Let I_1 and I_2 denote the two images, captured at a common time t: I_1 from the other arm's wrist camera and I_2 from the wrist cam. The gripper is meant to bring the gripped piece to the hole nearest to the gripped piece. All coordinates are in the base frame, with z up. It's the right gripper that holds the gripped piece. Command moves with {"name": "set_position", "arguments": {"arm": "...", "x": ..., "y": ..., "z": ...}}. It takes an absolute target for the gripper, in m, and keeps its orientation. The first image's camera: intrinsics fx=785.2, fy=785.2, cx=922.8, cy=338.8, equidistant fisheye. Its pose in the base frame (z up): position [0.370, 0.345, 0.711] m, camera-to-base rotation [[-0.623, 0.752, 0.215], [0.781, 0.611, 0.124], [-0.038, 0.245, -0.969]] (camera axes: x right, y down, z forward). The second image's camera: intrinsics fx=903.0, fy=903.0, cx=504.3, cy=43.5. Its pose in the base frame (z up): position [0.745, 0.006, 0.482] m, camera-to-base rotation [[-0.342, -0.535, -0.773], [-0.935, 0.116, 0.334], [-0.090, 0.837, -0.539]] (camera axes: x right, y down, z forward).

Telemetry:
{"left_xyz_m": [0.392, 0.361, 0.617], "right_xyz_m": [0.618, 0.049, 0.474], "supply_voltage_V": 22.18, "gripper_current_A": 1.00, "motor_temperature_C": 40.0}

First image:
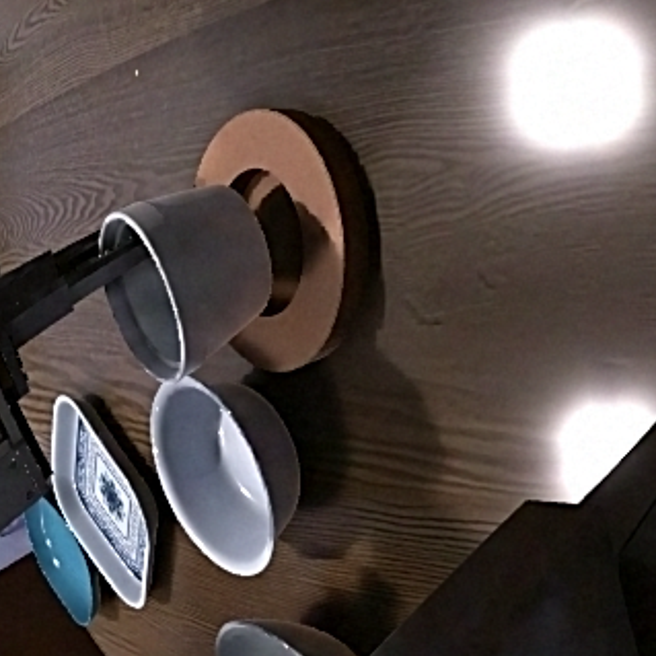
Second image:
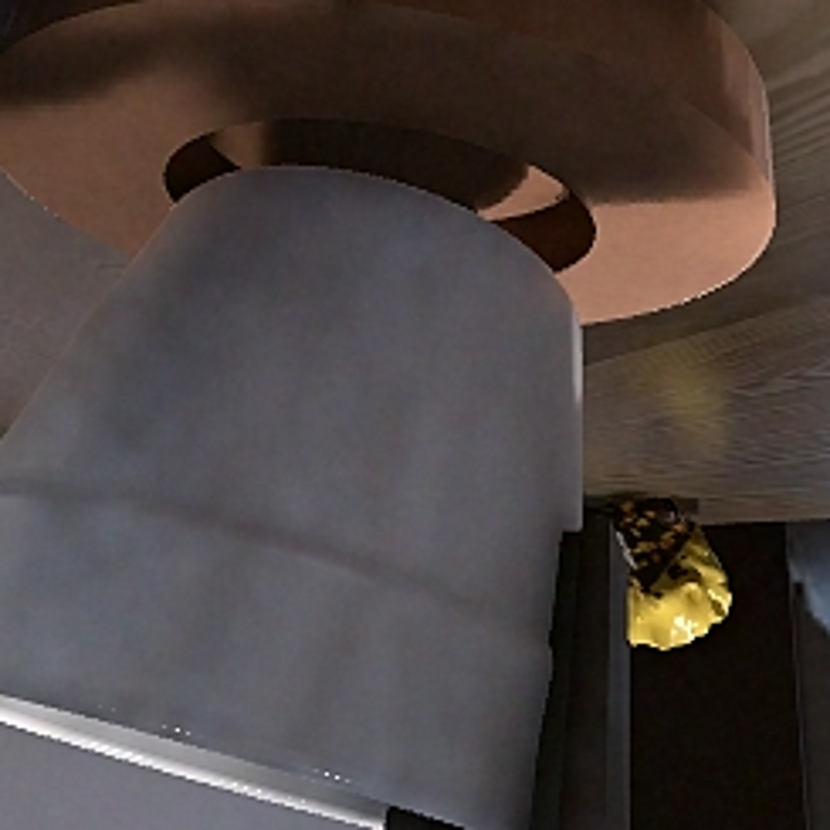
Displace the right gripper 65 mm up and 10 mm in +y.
{"name": "set_position", "arguments": {"arm": "right", "x": 0.618, "y": 0.059, "z": 0.539}}
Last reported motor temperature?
40.0 C
